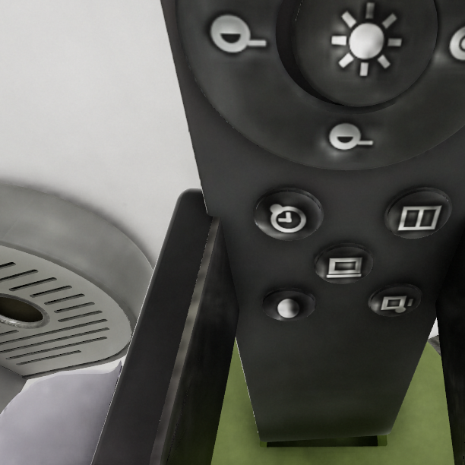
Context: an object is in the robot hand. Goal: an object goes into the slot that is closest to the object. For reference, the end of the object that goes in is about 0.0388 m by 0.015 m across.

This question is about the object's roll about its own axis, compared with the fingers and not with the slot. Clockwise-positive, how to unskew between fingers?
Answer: +5°

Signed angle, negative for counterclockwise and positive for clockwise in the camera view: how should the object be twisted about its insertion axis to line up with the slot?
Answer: 3°
